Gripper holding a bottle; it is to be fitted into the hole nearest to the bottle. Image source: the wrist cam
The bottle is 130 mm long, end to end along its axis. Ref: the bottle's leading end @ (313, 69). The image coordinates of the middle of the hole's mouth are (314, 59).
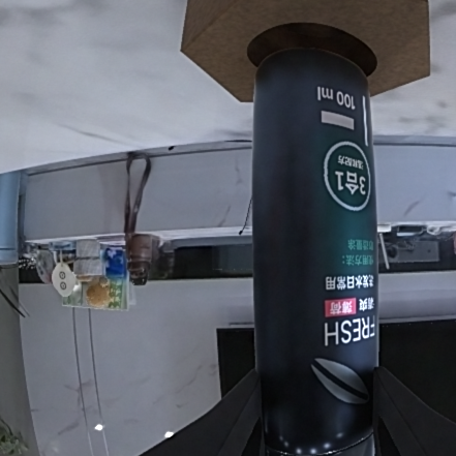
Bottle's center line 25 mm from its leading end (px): (314, 142)
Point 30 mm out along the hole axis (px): (317, 147)
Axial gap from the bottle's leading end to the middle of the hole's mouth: 1.9 mm
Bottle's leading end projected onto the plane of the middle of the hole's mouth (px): (313, 64)
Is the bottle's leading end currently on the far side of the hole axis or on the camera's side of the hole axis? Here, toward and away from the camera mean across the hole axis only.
Far side
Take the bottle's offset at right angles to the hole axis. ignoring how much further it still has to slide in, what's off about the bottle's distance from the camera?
it's too far
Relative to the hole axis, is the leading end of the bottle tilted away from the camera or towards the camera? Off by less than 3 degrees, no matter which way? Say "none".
none
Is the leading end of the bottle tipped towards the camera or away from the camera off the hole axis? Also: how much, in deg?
1.4 degrees towards
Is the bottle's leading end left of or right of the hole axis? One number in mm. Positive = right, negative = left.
-0.4
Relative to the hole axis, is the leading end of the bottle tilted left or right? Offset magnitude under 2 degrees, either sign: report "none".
none
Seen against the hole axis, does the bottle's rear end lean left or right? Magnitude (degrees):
0.8 degrees left
